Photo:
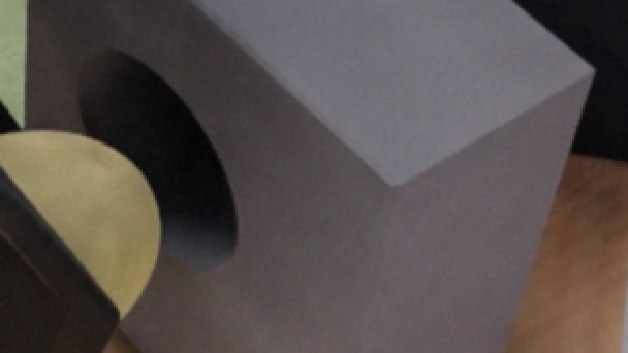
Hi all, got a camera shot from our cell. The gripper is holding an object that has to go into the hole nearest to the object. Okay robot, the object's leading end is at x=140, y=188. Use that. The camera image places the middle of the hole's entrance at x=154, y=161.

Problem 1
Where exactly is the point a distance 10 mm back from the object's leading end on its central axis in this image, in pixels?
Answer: x=83, y=217

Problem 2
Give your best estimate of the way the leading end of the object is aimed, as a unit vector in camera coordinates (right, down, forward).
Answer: [0.77, -0.40, 0.49]

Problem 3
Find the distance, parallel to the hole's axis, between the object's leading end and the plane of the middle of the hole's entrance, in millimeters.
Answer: 2 mm

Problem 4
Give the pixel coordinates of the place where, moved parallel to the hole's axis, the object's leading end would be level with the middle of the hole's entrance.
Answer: x=154, y=180

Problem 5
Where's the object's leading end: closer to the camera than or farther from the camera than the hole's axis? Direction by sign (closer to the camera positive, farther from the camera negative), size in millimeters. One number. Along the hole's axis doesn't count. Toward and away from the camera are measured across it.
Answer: -3

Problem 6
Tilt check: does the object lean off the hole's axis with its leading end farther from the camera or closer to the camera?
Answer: Farther

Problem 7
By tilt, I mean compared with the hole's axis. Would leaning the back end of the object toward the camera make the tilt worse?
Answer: Yes

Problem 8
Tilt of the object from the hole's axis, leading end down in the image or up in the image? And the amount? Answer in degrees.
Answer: 1.3° down

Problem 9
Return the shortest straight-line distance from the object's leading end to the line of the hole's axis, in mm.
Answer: 4
